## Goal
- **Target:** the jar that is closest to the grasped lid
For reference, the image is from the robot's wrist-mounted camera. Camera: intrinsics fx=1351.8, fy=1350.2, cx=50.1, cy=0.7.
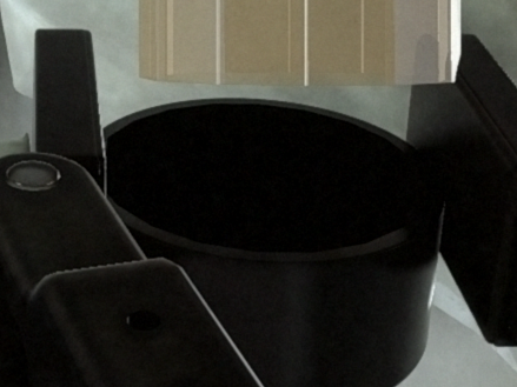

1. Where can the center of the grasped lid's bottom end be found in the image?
[258, 169]
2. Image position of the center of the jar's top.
[296, 79]
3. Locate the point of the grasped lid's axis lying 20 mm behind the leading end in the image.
[248, 312]
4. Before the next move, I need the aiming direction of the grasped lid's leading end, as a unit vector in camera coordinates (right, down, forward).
[0.01, -0.94, -0.34]
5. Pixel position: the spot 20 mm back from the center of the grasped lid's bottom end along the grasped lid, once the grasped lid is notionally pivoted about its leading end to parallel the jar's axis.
[256, 334]
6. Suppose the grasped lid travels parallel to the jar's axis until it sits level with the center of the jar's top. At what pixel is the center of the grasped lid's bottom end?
[258, 79]
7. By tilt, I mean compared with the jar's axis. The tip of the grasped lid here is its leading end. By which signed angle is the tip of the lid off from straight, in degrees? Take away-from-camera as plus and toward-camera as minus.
-20°
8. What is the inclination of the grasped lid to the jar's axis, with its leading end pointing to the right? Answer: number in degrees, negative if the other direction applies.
+3
